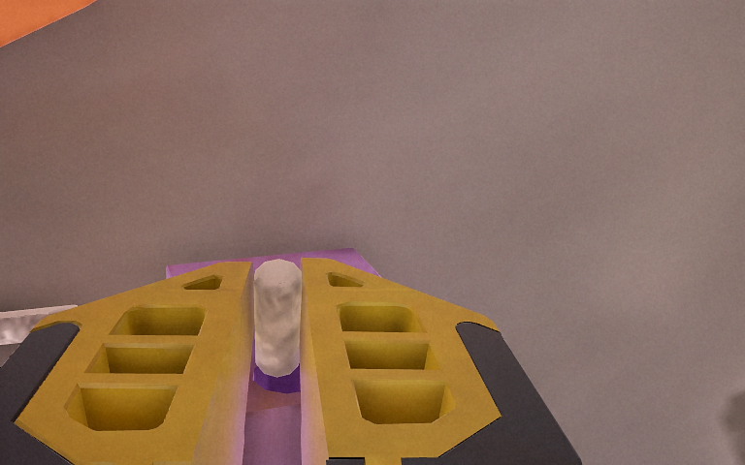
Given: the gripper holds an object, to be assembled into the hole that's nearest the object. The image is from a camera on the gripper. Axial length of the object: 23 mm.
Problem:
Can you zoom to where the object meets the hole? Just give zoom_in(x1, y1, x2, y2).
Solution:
zoom_in(110, 195, 380, 465)
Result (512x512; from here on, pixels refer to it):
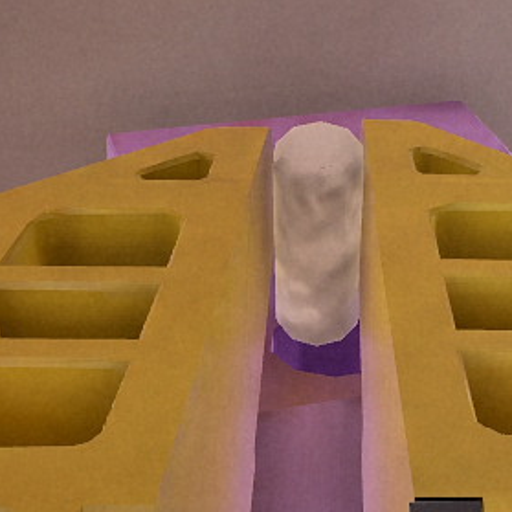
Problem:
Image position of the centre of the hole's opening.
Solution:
[336, 341]
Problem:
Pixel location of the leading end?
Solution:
[318, 318]
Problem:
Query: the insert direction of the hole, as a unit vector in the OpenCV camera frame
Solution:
[-0.05, 0.93, 0.35]
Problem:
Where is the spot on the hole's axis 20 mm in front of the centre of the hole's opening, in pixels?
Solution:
[340, 144]
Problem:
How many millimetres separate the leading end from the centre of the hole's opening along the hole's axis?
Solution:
2 mm
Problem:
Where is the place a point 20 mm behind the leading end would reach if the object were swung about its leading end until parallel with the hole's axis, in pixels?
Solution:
[321, 119]
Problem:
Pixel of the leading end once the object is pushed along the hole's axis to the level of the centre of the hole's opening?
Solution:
[317, 338]
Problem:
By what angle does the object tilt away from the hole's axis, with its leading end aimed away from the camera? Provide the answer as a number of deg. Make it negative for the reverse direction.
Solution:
+23
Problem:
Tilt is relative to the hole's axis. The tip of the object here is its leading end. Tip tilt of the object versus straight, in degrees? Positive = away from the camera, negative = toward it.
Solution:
+23°
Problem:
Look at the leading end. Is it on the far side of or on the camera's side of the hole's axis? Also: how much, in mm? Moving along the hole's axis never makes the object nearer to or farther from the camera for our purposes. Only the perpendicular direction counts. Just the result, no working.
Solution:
0 mm
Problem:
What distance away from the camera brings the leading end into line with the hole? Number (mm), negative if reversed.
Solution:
0
